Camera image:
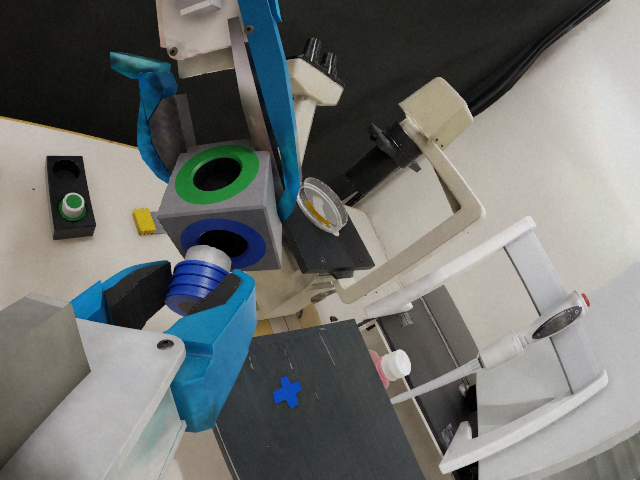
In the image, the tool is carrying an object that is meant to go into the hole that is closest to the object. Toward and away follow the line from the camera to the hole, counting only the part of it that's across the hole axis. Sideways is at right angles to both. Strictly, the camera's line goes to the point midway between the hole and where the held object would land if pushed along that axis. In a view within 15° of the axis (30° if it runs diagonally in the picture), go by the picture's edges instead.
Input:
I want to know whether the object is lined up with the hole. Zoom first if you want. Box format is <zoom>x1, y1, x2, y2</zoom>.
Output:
<zoom>170, 200, 290, 320</zoom>
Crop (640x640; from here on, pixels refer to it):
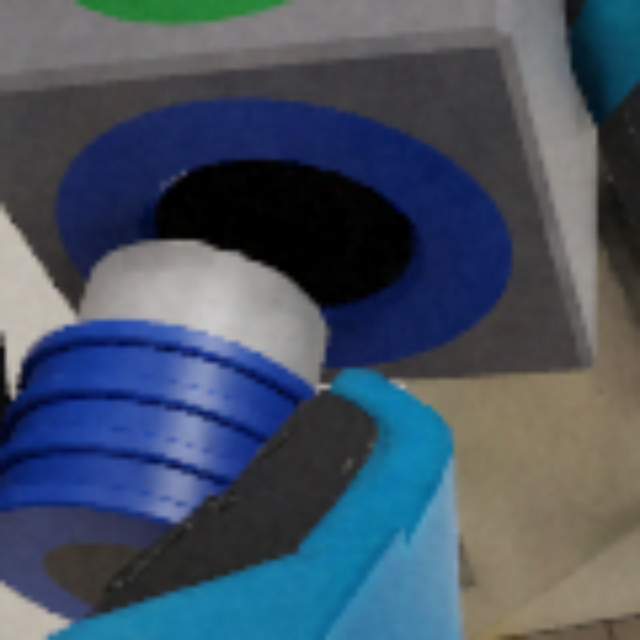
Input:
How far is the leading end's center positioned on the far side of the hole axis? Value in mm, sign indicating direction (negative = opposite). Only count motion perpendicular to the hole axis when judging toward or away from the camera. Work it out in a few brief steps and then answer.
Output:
Leading end at [208, 309], hole at [281, 248]
Gap along the axis ≈ 3.3 mm
Pushed straight in, it lands at [211, 287]
Its miss has a component of 49.5 px to the far side
Scale that way ≈ 4.32 px/mm
Offset = 49.5 / 4.32 = 11.5 mm
So: 11.5
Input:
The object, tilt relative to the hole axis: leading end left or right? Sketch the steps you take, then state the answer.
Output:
Leading end at [208, 309]
30 mm back along its center line: [156, 518]
If it were straight, that would be at [178, 521]
The difference has a component of 22.6 px left
At about 8.25 px/mm, that's 22.6 / 8.25 = 2.7 mm
Its back end leans asin(2.7 / 30) = 5° that way, so its leading end points right
So: right
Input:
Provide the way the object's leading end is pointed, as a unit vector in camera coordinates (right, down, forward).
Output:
[0.02, -0.80, 0.60]
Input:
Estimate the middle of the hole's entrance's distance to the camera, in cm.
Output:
20.6 cm
